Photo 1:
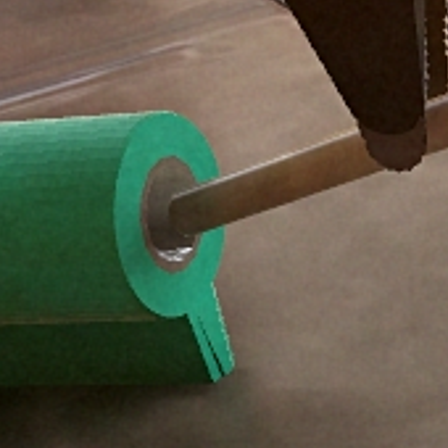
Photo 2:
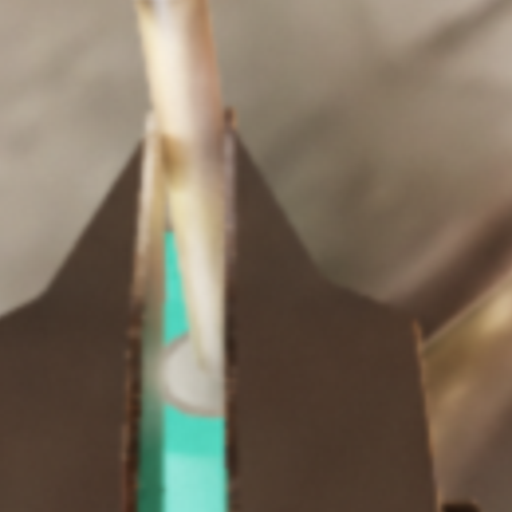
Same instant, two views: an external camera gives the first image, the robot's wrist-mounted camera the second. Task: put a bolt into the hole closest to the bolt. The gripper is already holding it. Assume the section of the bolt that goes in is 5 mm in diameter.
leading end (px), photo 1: [182, 214]
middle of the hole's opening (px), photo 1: [172, 214]
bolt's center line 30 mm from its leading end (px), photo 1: [424, 129]
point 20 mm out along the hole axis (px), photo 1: [348, 205]
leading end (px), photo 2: [223, 357]
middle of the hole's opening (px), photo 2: [222, 368]
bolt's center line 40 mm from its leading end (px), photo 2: [178, 41]
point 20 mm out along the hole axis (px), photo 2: [195, 179]
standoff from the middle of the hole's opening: 1.3 mm
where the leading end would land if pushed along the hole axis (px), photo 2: [225, 368]
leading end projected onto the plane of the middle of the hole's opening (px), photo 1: [171, 215]

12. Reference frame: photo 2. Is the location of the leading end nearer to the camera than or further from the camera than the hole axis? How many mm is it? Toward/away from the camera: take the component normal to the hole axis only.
nearer, 0.1 mm

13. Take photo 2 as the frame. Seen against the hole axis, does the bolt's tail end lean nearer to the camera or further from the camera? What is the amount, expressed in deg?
nearer, 15°

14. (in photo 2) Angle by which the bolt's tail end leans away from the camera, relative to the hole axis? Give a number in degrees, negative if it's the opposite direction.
-15
